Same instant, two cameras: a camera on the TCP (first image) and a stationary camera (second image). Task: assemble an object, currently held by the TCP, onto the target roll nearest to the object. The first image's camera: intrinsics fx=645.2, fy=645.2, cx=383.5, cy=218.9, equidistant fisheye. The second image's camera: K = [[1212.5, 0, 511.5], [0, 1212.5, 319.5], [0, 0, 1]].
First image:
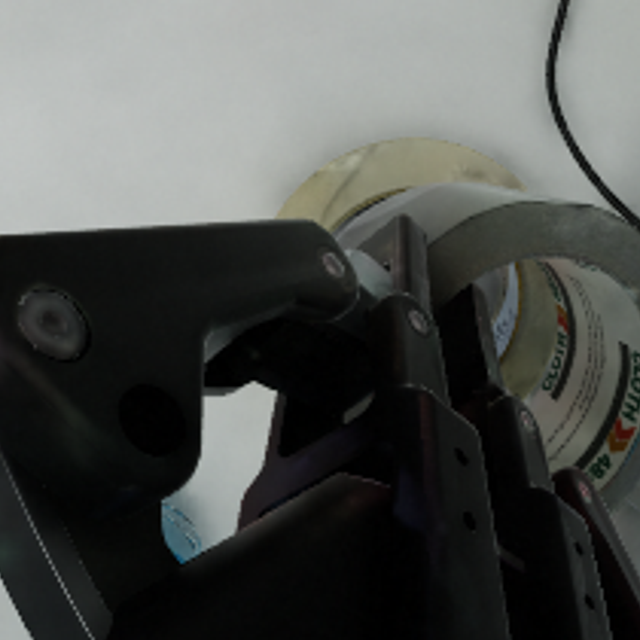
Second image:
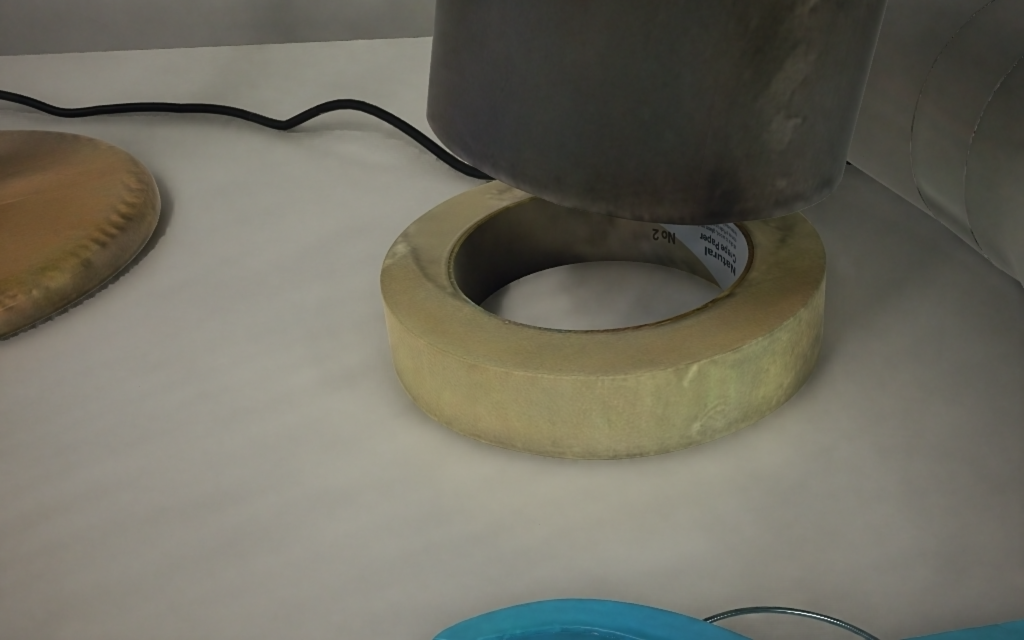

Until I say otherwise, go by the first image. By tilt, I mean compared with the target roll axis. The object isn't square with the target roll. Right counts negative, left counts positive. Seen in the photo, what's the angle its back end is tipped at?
-7°
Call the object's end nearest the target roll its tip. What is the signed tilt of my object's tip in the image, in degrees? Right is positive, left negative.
-7°
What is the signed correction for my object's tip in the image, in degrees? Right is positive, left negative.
7°
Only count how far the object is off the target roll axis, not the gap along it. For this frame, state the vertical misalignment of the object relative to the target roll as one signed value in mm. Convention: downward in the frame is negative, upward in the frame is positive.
-11 mm
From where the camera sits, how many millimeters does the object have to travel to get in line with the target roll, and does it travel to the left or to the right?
3 mm, to the left
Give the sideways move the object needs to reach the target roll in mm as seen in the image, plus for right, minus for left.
-3 mm
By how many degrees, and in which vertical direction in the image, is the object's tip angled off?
8° up
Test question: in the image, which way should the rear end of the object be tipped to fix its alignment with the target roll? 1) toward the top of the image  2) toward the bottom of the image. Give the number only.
1
